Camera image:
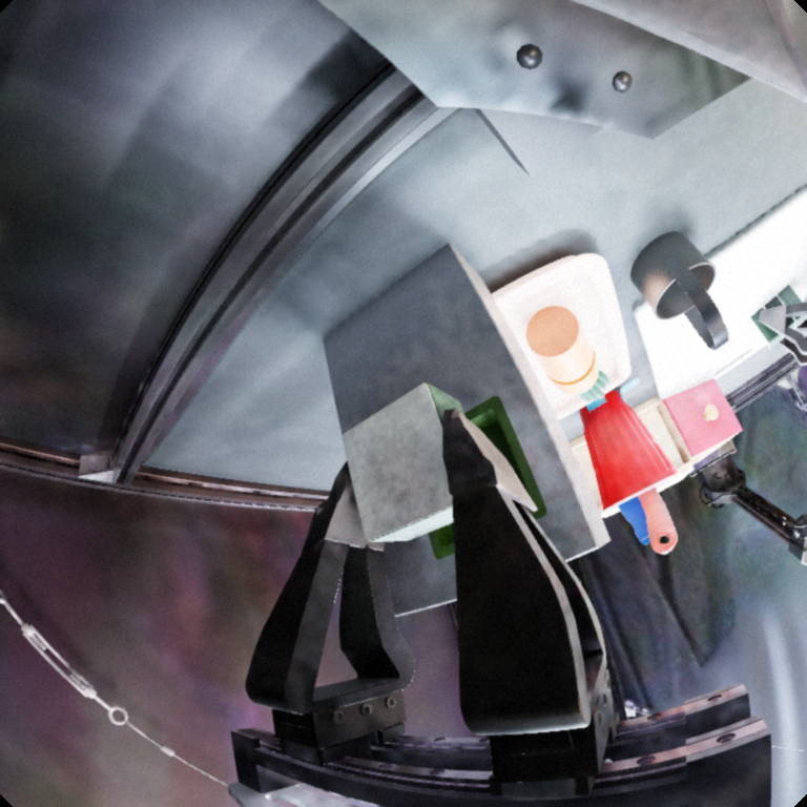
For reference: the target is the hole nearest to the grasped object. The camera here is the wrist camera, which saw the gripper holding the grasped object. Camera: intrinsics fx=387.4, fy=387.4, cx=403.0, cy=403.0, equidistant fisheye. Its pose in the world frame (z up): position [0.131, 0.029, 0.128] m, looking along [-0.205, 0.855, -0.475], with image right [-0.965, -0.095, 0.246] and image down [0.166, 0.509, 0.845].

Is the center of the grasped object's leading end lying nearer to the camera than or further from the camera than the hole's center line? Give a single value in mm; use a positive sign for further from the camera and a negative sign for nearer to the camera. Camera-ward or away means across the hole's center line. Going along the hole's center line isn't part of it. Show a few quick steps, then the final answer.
Leading end at [433, 472], hole at [467, 478]
Gap along the axis ≈ 12.5 mm
Pushed straight in, it lands at [451, 476]
Its miss has a component of 16.9 px further from the camera
Scale that way ≈ 2.44 px/mm
Offset = 16.9 / 2.44 = 6.9 mm
Answer: 6.9

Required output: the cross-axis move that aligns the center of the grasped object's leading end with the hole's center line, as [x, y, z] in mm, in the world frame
[-4.3, -4.0, 3.6]

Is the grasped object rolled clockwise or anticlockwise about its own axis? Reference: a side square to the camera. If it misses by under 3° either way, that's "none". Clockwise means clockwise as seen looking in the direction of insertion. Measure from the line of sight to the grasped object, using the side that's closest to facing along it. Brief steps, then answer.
Across its leading end, its midline runs from [417, 423] to [449, 524]
Square to the camera, that would run from [444, 417] to [420, 526]
So it's rolled about 34° anticlockwise
Answer: Anticlockwise

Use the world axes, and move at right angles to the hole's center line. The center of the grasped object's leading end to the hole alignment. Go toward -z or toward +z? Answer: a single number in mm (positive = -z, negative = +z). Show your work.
Move toward the bottom of the picture ≈ -0.3 mm, along [0.41, 0.38, 0.83]
Move further from the camera ≈ -6.9 mm, along [0.61, 0.57, -0.56]
z: -0.3 × 0.83 + -6.9 × -0.56 = 3.6 mm
Answer: -3.6

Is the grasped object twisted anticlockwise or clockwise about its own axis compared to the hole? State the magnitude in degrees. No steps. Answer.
Clockwise, 1°

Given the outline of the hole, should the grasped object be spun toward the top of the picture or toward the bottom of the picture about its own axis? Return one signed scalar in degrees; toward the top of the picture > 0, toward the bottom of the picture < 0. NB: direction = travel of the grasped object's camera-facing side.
1

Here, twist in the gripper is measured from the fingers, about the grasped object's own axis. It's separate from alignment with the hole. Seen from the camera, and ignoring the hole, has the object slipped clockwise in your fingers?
No

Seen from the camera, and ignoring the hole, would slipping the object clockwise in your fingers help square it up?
Yes

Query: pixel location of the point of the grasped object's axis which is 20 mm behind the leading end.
[397, 464]

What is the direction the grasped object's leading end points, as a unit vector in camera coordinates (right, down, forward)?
[0.59, 0.26, 0.77]
